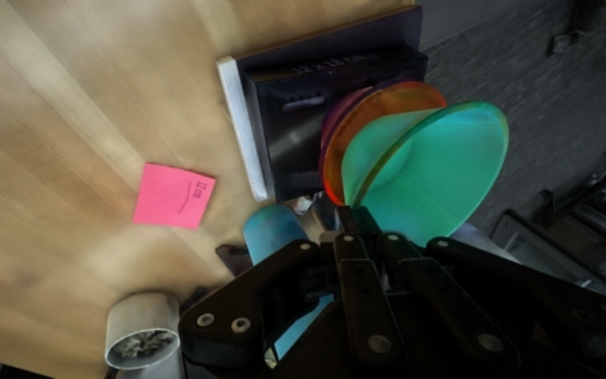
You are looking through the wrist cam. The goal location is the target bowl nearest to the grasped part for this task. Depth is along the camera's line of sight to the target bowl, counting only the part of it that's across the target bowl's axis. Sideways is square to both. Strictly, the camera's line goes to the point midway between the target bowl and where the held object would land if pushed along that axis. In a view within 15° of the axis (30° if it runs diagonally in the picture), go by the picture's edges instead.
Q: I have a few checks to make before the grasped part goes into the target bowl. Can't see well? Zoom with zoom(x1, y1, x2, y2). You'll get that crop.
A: zoom(230, 0, 500, 270)
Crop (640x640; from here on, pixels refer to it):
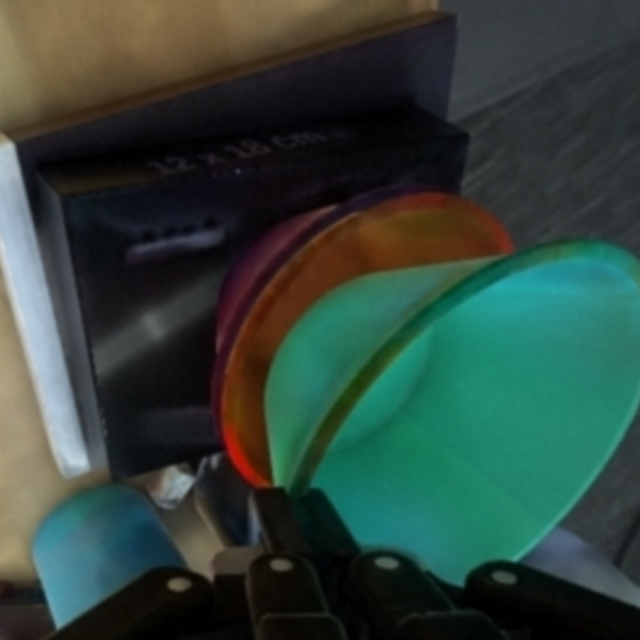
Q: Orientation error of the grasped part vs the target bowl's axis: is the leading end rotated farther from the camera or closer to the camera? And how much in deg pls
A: 1° closer
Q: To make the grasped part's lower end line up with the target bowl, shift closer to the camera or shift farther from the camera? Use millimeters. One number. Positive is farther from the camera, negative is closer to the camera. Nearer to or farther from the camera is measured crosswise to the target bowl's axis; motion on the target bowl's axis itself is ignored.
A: +26.2
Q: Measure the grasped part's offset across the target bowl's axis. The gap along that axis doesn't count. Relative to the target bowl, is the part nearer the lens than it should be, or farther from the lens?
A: Nearer
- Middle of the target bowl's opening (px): (377, 368)
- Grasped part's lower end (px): (347, 367)
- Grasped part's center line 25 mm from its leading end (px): (399, 407)
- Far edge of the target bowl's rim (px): (445, 427)
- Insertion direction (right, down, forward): [-0.39, -0.58, 0.72]
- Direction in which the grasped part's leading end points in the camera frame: [-0.42, -0.55, 0.72]
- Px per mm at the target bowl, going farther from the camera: 1.8
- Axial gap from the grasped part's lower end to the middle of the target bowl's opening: 12.6 mm
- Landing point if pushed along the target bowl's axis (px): (326, 348)
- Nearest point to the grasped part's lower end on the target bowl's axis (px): (399, 386)
